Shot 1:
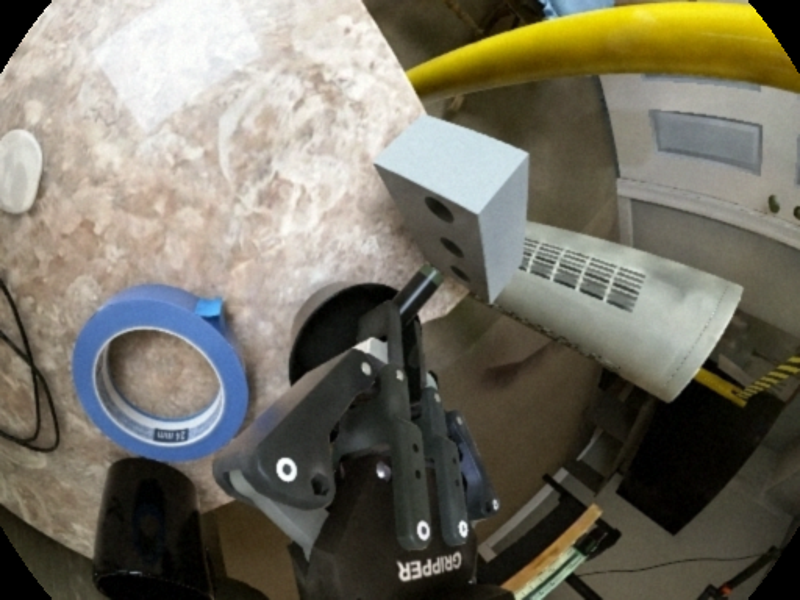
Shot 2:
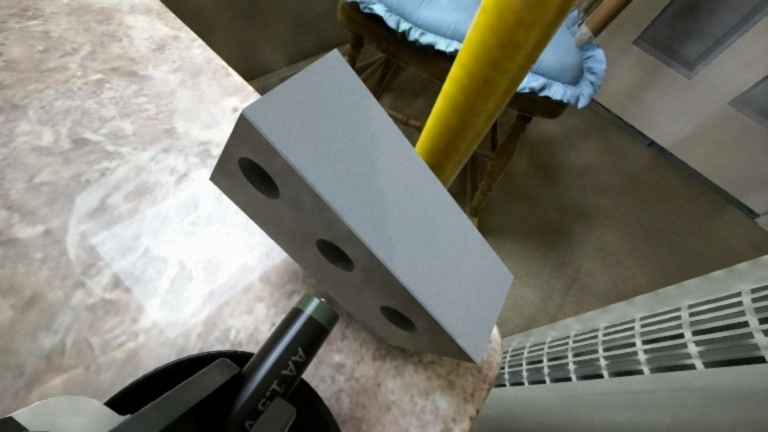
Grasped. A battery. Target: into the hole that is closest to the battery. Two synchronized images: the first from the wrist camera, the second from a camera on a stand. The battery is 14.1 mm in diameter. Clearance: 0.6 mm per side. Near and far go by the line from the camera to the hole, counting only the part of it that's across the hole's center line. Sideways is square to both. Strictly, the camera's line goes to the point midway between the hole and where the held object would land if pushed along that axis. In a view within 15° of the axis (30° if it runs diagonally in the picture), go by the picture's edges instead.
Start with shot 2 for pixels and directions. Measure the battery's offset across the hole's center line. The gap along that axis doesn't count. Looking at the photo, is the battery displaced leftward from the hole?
No

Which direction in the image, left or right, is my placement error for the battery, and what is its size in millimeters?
Right, 6 mm

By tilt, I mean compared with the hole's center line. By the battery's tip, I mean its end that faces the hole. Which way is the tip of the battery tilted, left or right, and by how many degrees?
Left, 2 degrees

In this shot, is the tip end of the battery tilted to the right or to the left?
It's tilted to the left.

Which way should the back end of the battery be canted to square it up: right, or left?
It should be canted left.

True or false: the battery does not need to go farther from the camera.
True

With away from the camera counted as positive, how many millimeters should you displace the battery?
-5 mm

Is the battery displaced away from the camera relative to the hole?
Yes
